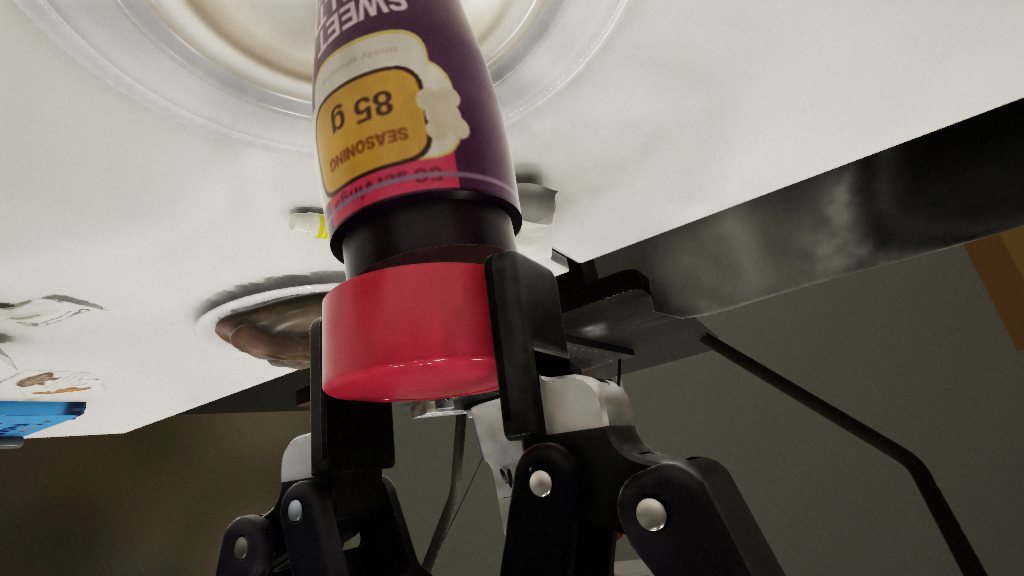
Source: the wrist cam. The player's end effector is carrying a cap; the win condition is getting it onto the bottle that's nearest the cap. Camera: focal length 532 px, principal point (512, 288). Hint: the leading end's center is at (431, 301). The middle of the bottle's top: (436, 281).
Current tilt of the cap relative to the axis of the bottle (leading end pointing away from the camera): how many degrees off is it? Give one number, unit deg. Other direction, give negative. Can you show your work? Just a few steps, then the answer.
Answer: If it were straight, the cap would be seen about 72° from end-on
It's seen about 72° from end-on
Its tail end leans 72 - 72 = 0°
So: 0
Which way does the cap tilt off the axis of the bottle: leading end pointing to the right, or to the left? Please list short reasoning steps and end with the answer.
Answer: Leading end at (431, 301)
20 mm back along its center line: (436, 383)
If it were straight, that would be at (444, 382)
The difference has a component of 7.7 px to the left
At about 4.4 px/mm, that's 7.7 / 4.4 = 1.8 mm
Its tail end leans asin(1.8 / 20) = 5° that way, so its leading end points to the right
So: right
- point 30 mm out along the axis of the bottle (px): (457, 403)
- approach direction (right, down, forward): [-0.20, -0.93, 0.30]
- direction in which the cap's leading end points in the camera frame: [-0.12, -0.94, 0.32]
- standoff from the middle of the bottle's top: 4.7 mm
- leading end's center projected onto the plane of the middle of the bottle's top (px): (428, 283)
